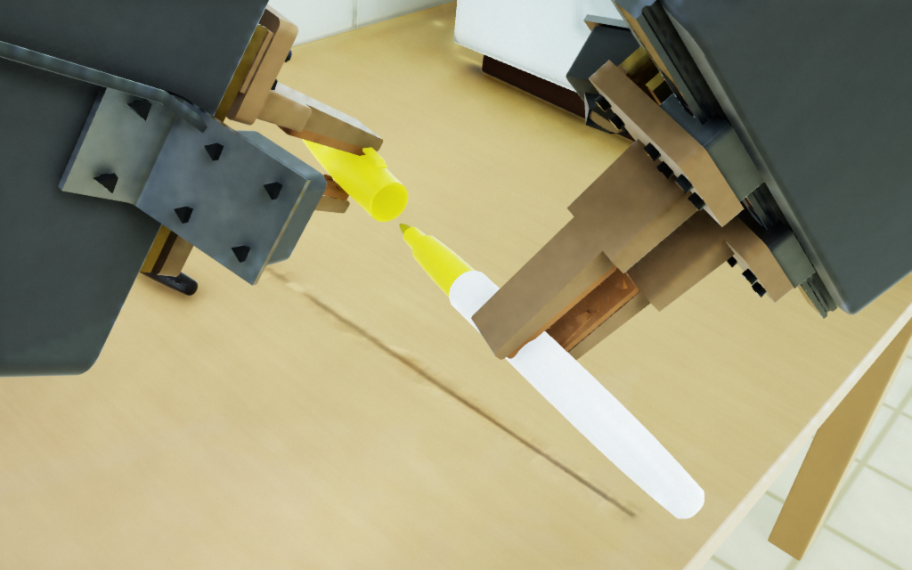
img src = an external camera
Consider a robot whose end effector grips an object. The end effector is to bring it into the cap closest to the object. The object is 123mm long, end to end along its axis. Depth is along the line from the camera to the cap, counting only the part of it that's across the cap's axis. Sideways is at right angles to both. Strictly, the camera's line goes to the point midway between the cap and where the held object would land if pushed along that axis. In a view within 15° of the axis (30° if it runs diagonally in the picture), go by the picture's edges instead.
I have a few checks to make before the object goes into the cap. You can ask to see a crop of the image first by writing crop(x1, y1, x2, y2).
crop(340, 170, 460, 290)
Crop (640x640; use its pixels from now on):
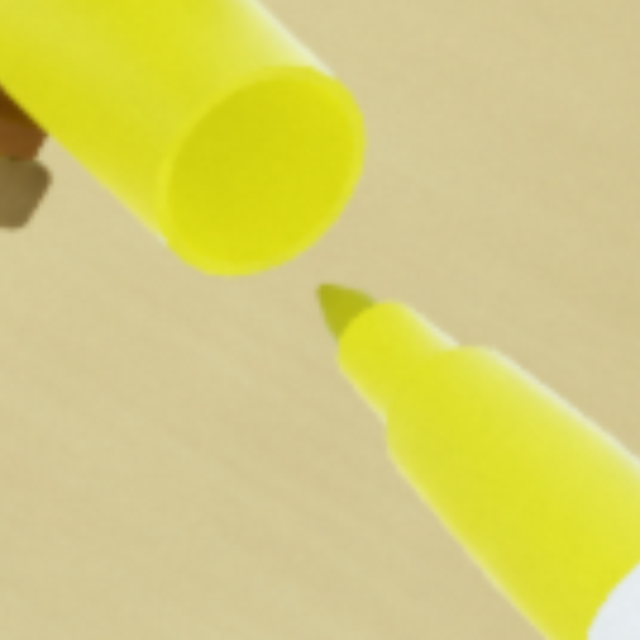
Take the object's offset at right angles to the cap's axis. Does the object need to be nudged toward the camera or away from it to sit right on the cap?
Toward it
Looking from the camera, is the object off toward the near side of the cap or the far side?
Far side
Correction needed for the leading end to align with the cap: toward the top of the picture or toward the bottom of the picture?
up
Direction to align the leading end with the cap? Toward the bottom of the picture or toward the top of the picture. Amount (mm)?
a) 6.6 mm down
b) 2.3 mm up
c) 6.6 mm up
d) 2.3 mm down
b
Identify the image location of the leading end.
(323, 290)
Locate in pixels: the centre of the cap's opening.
(261, 171)
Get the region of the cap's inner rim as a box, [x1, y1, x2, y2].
[168, 78, 353, 262]
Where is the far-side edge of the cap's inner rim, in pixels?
(317, 225)
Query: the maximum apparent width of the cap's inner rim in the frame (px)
209
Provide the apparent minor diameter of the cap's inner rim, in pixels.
157
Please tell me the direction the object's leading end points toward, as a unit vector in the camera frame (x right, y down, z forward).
[-0.54, -0.52, 0.66]
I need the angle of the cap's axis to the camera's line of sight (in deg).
41
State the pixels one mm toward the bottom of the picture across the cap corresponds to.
18.1
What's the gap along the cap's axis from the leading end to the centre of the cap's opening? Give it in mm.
3.8 mm
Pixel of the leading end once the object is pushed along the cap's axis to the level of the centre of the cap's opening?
(290, 257)
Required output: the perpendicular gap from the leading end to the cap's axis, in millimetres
6.5
